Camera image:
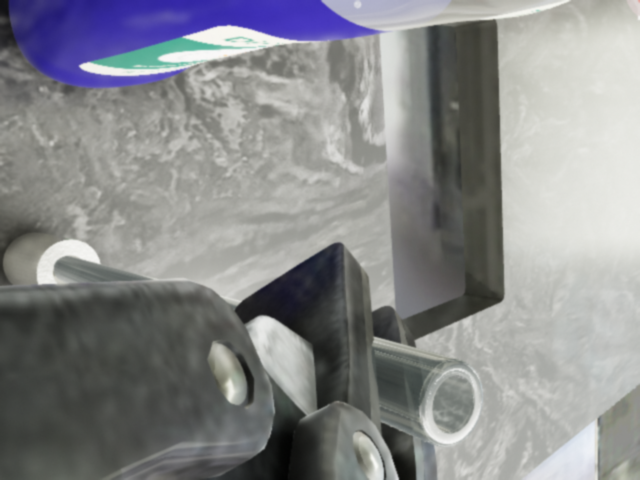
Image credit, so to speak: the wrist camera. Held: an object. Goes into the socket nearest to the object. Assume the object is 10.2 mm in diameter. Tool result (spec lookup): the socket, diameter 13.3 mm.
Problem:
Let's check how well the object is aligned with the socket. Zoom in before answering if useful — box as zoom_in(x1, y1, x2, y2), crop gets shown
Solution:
zoom_in(20, 220, 130, 330)
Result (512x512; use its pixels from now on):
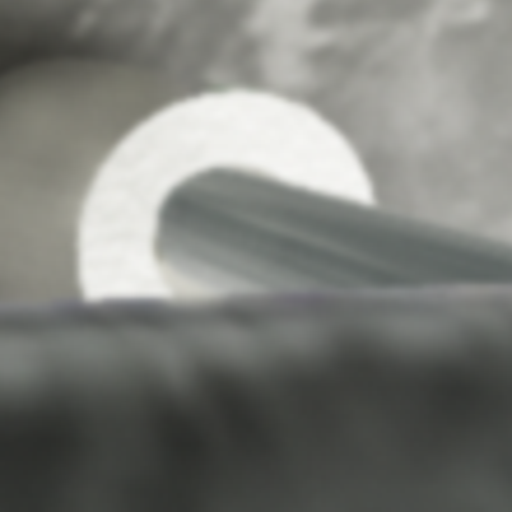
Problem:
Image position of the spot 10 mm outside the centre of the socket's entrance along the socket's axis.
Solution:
[280, 254]
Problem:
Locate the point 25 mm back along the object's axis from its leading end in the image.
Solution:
[288, 251]
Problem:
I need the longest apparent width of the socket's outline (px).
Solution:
160
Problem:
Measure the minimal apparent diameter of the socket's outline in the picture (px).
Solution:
149
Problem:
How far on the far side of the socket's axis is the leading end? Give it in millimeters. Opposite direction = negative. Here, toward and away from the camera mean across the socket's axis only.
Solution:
-3
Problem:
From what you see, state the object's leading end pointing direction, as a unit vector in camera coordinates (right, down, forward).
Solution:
[-0.54, -0.04, 0.84]
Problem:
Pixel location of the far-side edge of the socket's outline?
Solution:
[304, 261]
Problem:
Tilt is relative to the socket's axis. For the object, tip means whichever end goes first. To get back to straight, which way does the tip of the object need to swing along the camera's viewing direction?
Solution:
Toward the camera
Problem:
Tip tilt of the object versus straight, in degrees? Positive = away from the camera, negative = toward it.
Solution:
+11°
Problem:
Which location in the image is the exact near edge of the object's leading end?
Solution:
[158, 210]
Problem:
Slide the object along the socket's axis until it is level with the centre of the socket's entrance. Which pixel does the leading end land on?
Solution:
[199, 221]
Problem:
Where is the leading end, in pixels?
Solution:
[220, 227]
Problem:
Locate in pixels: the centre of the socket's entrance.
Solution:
[232, 241]
